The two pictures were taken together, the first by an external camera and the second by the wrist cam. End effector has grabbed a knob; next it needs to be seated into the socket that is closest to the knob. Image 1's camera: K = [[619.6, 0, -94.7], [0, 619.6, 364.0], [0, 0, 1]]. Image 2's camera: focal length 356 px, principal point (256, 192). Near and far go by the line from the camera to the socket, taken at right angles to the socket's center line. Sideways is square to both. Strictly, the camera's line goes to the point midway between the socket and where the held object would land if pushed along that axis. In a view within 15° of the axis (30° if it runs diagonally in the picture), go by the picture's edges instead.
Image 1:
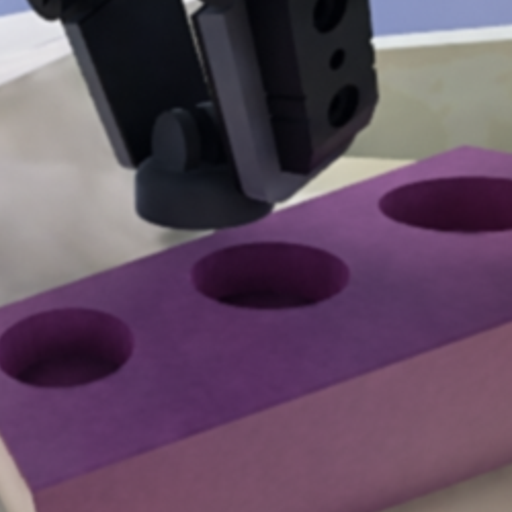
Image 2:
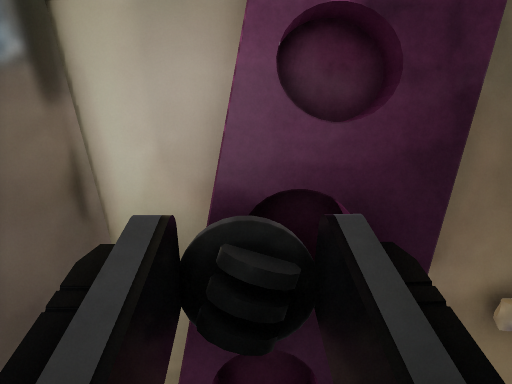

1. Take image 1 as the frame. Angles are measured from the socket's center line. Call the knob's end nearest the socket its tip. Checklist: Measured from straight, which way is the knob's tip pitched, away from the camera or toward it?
The tip is pitched 3° toward the camera.

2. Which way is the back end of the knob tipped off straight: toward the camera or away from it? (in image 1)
The back end is tipped away from the camera.

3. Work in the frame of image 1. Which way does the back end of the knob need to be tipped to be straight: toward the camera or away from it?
The back end needs to be tipped toward the camera.

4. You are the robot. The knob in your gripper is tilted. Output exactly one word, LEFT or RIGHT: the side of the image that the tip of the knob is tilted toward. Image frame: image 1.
LEFT

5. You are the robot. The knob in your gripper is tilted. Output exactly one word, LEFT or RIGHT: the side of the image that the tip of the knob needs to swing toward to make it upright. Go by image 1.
RIGHT

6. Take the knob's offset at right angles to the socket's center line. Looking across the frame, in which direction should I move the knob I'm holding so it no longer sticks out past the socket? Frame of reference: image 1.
To the right.

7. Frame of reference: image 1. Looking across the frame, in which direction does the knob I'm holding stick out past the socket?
To the left.

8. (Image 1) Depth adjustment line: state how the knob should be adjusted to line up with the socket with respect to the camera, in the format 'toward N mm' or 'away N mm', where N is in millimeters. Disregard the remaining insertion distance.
toward 7.2 mm
